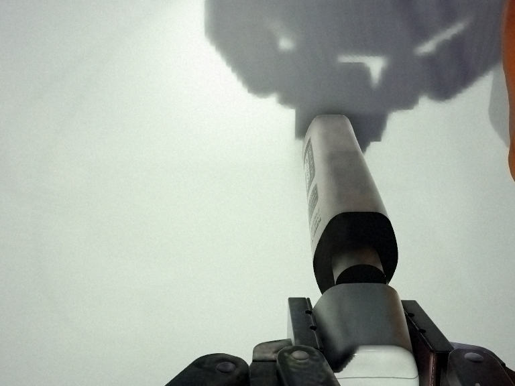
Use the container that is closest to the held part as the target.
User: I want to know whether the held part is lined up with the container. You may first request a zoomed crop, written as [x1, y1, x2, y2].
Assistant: [240, 216, 410, 386]
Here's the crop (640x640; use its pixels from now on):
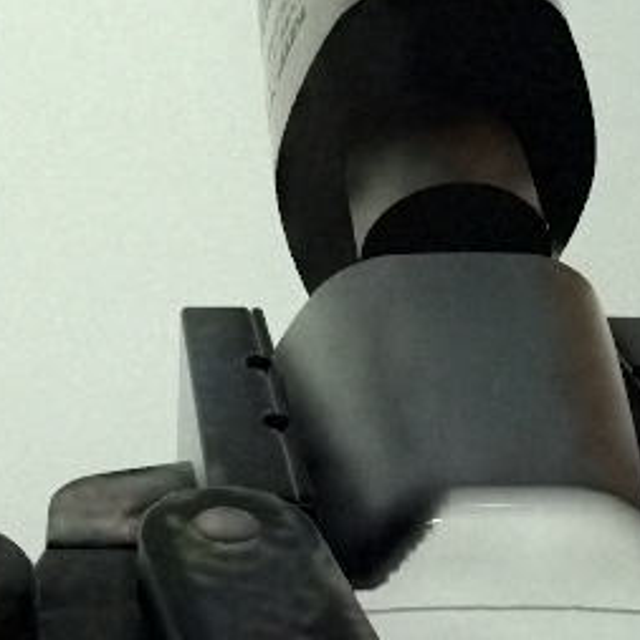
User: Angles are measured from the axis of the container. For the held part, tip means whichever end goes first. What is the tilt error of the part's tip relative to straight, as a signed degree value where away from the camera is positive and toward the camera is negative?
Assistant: -6.9°
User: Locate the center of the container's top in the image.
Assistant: [455, 257]
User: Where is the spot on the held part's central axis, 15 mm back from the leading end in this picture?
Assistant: [460, 588]
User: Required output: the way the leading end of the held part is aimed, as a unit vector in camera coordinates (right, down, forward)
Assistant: [0.00, -0.61, 0.79]
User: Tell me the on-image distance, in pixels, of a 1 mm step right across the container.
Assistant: 10.7
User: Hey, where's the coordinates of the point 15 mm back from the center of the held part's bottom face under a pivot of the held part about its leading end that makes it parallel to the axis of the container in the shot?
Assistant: [460, 574]
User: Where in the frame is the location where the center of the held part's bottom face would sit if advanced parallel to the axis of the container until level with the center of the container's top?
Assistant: [397, 268]
